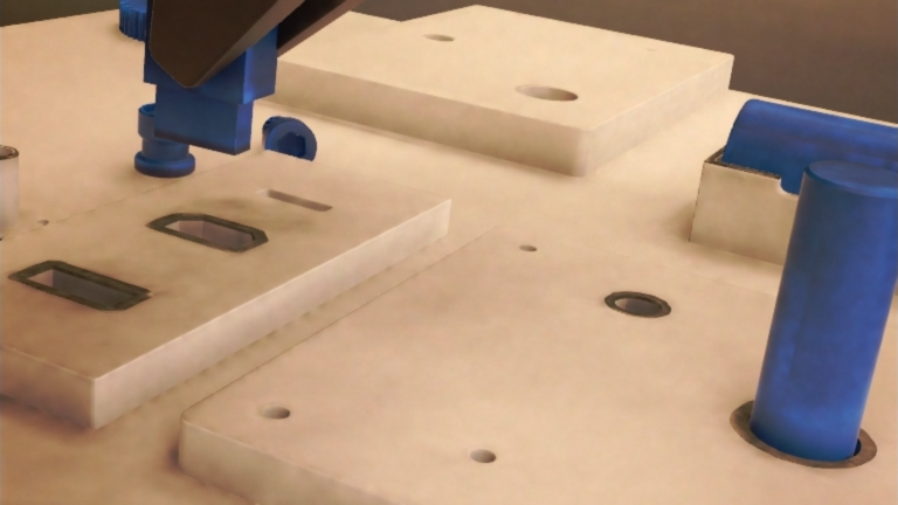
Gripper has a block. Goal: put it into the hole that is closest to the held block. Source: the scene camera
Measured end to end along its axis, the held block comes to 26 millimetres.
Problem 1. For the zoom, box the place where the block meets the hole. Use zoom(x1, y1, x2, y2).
zoom(70, 50, 340, 320)
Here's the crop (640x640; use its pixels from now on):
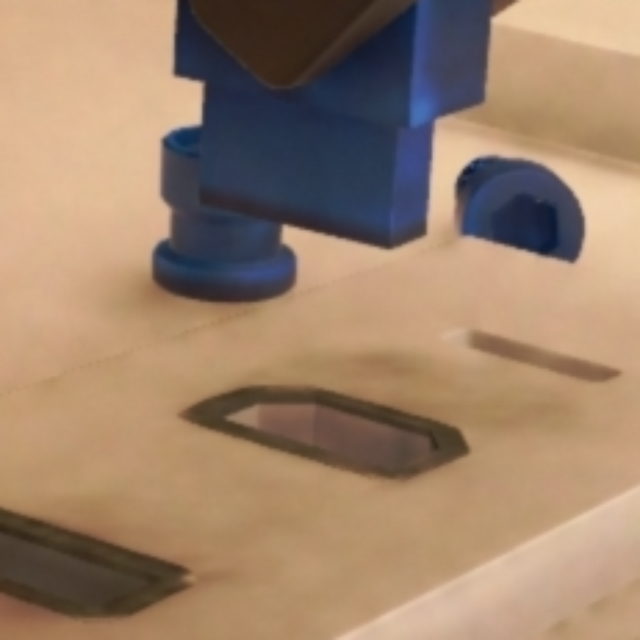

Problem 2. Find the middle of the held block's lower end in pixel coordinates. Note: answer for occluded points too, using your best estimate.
[322, 215]

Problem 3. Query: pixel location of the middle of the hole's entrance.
[336, 427]

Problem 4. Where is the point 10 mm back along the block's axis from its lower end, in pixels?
[330, 92]

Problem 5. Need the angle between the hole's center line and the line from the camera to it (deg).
70°

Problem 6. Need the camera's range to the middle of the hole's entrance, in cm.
25.2 cm

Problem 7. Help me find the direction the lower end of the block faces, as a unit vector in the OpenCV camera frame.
[-0.12, 0.93, 0.34]

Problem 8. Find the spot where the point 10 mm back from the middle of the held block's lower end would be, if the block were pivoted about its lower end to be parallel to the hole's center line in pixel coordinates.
[328, 92]

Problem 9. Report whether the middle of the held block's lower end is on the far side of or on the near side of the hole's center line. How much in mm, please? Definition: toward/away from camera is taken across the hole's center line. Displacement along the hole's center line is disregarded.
Near side, 2 mm

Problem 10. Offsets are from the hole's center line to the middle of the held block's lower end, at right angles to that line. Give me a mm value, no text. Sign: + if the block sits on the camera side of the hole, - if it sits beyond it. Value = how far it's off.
2
